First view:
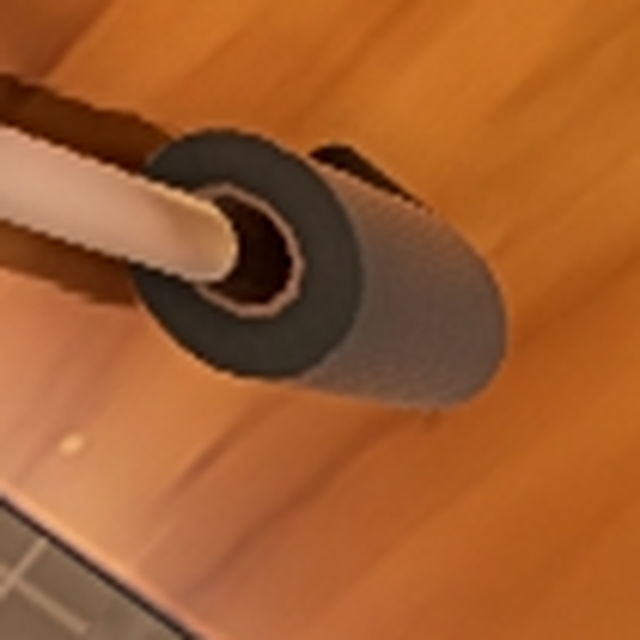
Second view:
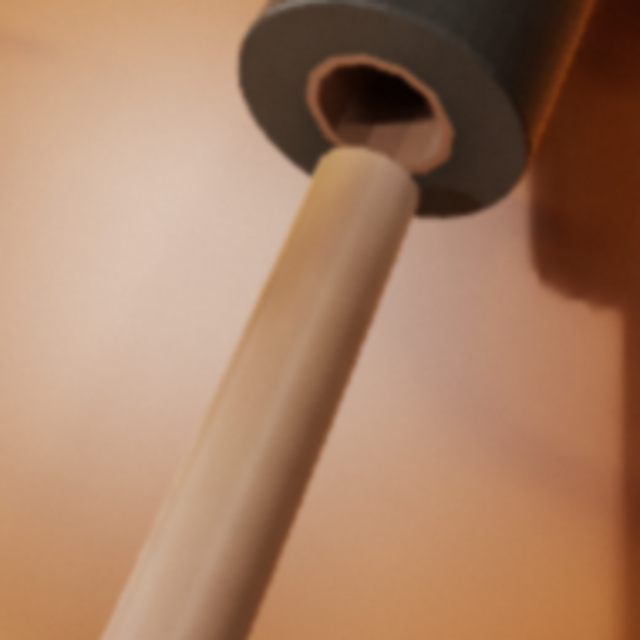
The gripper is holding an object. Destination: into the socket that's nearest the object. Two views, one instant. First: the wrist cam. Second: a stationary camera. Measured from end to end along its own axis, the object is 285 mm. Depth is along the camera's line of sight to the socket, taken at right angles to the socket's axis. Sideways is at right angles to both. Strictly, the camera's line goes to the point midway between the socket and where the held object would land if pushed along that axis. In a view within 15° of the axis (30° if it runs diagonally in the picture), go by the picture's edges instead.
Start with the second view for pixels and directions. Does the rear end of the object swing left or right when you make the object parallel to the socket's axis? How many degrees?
3° left
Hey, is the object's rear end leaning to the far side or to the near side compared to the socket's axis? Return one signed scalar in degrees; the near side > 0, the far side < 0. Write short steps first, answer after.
If it were straight, the object would be seen about 56° from end-on
It's seen about 58° from end-on
Its rear end leans 58 - 56 = 2° to the far side, so its leading end points to the near side
Answer: -2
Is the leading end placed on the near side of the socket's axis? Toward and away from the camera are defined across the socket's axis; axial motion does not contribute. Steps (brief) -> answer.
The second view: leading end at (371, 177), socket at (379, 116)
The first view: leading end at (198, 239), socket at (234, 248)
Let g be the gap along the axis, d the offset away from the second view's camera, and s the offset to the right in the second view
s ≈ 1.7 mm
In the second view it looks 4.6 mm out along the axis: 0.81 g + 0.59 d = 4.6
In the first view it looks 0.2 mm across the axis (down is positive): -0.74 d + 0.67 s = 0.2
Solving: g = 4.8 mm, d = 1.3 mm
Answer: No
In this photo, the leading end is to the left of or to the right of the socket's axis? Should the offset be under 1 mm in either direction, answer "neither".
Right
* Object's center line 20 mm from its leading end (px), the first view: (109, 209)
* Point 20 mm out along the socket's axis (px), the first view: (160, 225)
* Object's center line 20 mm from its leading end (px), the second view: (274, 399)
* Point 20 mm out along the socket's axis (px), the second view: (277, 315)
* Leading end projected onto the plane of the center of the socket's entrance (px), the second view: (393, 133)
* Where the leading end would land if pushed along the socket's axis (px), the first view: (215, 244)
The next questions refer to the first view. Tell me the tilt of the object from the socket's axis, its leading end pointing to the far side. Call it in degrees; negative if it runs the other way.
-4
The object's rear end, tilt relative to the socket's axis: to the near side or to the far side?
Far side
